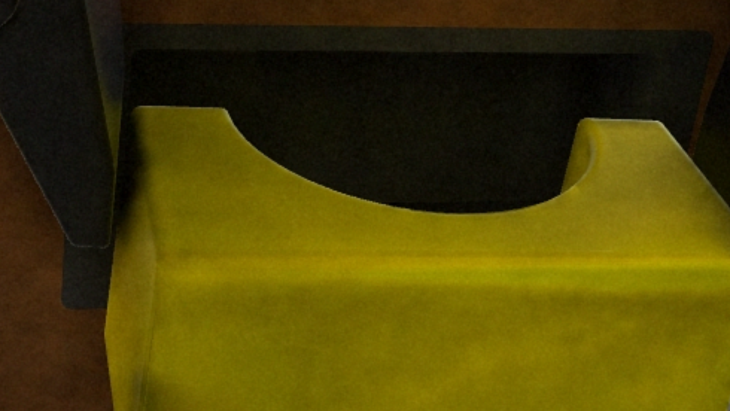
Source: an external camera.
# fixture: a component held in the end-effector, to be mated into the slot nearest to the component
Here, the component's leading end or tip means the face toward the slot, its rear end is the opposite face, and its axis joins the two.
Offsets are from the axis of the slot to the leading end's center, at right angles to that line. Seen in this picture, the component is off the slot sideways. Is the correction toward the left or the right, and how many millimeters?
Toward the right, 2.7 mm

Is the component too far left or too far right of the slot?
left

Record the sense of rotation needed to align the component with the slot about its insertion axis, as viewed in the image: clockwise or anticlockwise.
anticlockwise

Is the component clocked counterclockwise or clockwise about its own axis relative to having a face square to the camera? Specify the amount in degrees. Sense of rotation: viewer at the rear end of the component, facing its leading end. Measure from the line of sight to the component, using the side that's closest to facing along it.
clockwise, 29 degrees

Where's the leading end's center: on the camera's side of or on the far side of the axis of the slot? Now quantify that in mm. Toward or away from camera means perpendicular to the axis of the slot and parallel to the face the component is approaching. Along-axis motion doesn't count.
far side, 0.1 mm

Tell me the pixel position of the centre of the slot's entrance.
(389, 169)

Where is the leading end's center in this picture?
(385, 223)

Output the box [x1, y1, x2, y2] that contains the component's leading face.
[103, 98, 661, 334]

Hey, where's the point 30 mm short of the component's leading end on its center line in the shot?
(458, 388)

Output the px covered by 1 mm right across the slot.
8.5

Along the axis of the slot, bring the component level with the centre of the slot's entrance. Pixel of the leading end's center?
(368, 178)

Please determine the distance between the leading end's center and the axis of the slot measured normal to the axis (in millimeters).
2.7 mm
